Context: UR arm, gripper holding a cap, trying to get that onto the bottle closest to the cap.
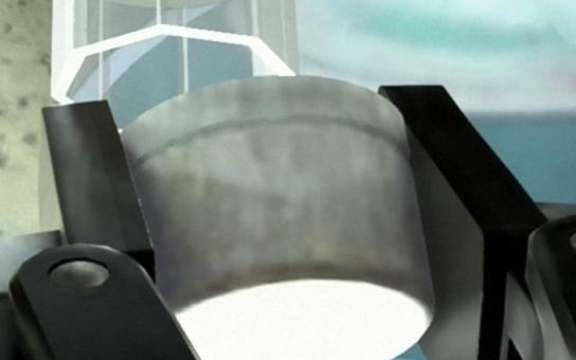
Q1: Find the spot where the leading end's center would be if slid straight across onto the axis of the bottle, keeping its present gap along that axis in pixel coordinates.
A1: (175, 135)
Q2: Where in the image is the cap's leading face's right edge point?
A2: (405, 130)
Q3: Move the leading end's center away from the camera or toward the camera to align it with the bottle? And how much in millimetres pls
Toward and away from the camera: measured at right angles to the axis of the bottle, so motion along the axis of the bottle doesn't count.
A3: toward, 3.1 mm
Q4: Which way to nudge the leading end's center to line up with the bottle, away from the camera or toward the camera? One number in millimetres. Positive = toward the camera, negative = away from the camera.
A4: +3.1
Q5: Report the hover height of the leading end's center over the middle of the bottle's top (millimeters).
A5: 5.6 mm
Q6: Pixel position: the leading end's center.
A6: (254, 146)
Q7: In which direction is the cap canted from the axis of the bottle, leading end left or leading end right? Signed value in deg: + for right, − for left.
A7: -4.8
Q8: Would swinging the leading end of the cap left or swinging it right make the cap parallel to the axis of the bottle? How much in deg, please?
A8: right, 4.8°
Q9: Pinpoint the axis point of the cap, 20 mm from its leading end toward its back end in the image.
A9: (280, 323)
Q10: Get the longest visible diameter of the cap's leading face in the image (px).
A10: 300 px
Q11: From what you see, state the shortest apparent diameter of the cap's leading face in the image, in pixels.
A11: 131 px
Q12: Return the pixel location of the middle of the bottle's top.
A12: (174, 89)
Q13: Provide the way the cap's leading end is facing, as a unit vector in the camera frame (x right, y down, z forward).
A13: [-0.08, -0.87, 0.49]
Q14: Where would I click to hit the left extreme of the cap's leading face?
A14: (105, 162)
